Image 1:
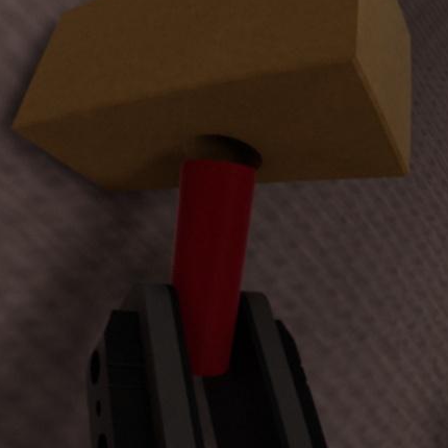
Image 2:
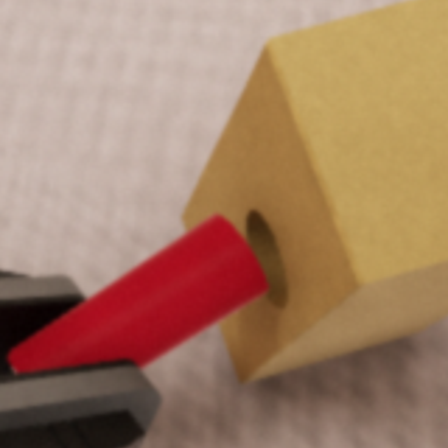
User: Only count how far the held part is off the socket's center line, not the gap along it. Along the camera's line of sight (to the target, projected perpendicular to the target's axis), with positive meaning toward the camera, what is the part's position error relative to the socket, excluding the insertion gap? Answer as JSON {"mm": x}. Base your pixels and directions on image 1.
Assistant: {"mm": 2.3}
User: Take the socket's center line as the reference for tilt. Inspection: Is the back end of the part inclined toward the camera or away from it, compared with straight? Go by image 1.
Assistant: The back end is inclined 15° away from the camera.
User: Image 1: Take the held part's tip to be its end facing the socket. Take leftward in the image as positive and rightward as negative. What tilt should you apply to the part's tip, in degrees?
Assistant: -6°
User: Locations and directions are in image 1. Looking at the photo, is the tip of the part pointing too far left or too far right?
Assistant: It's pointing too far left.
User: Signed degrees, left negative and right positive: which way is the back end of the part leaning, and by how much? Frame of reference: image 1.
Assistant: +6°
